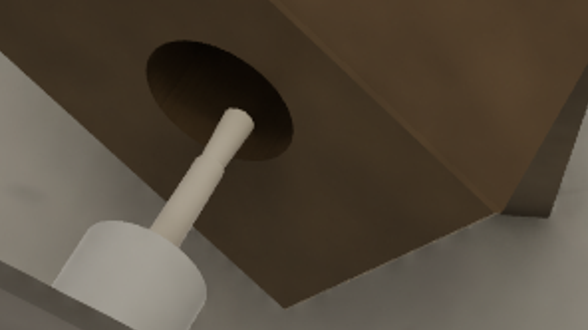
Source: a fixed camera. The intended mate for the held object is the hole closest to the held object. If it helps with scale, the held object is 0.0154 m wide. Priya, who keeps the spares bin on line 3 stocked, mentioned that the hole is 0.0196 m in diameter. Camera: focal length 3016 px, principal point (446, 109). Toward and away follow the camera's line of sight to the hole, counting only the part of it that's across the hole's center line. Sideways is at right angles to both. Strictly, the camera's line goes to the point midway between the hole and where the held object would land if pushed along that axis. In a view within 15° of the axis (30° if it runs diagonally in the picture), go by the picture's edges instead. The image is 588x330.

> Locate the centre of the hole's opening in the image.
(219, 101)

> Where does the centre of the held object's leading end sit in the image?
(243, 113)

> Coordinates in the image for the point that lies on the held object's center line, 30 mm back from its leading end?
(123, 302)

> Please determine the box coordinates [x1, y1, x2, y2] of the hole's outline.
[146, 40, 293, 160]

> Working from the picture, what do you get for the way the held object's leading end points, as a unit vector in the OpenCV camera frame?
[0.40, -0.70, 0.59]

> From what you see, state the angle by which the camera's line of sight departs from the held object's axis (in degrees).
56°

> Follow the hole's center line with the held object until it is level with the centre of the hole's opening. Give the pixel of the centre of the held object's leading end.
(251, 100)

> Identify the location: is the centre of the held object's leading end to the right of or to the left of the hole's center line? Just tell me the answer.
Right

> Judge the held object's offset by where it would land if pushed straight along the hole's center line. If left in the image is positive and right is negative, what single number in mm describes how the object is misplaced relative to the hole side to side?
-3.1 mm

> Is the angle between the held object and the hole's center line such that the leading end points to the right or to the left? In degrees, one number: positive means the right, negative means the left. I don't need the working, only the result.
-1

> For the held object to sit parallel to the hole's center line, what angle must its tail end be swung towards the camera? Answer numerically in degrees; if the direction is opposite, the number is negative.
0

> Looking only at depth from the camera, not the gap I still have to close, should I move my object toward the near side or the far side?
Toward the far side.
